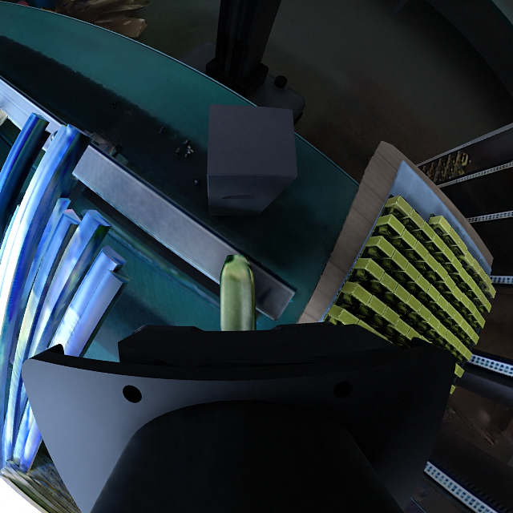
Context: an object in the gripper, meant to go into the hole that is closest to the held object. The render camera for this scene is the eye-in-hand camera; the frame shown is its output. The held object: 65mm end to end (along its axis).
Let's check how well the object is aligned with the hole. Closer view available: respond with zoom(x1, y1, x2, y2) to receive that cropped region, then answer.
zoom(130, 140, 370, 380)
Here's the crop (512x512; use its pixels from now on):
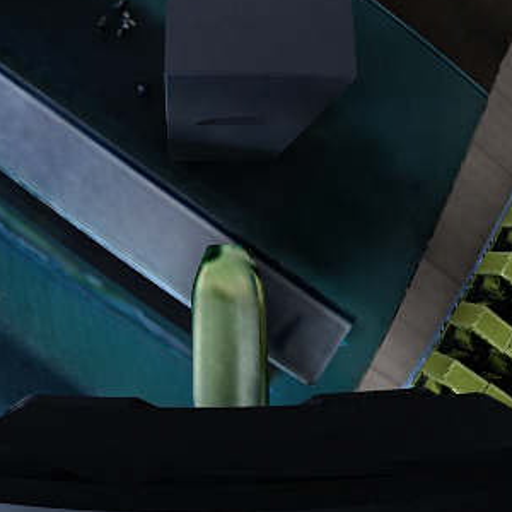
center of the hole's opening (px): (240, 121)
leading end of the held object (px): (228, 244)
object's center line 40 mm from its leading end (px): (230, 397)
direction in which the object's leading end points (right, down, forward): [-0.01, -0.99, 0.10]
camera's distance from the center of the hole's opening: 15.6 cm
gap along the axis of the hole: 0.0343 m
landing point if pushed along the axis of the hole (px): (226, 116)
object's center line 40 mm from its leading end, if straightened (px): (232, 395)
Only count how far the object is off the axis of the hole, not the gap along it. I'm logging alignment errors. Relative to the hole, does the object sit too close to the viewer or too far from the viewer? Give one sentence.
It sits too close to the viewer.
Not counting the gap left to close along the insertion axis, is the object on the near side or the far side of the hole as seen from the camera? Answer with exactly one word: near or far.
near
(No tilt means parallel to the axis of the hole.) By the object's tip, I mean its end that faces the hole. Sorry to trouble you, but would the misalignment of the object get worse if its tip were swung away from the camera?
Yes
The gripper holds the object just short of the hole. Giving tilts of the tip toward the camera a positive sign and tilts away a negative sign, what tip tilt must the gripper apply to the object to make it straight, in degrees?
+4.7°
